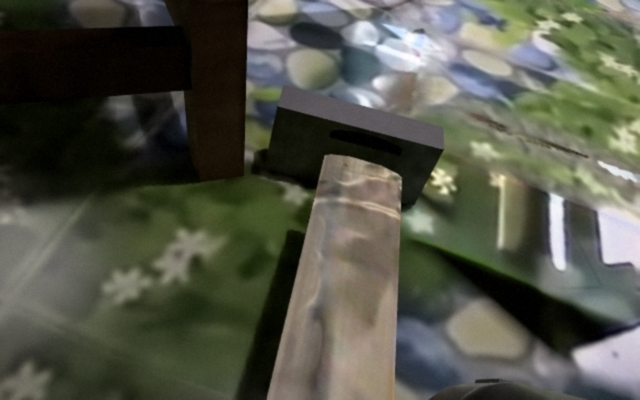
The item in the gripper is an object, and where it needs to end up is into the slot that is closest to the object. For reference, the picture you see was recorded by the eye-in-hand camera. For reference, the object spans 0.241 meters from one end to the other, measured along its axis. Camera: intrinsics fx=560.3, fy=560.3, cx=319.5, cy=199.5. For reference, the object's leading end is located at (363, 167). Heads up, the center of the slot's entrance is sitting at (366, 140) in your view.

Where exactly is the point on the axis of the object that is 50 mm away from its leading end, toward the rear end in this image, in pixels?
(356, 219)
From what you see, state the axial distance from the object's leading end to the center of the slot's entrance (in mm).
38.4 mm
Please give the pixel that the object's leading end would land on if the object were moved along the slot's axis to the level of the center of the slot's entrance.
(367, 125)
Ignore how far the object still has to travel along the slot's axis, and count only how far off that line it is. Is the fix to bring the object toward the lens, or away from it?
Away from the lens, 13.0 mm.
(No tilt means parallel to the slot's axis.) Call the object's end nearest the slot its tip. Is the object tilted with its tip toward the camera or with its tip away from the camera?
It's tilted 11° with its tip away from the camera.
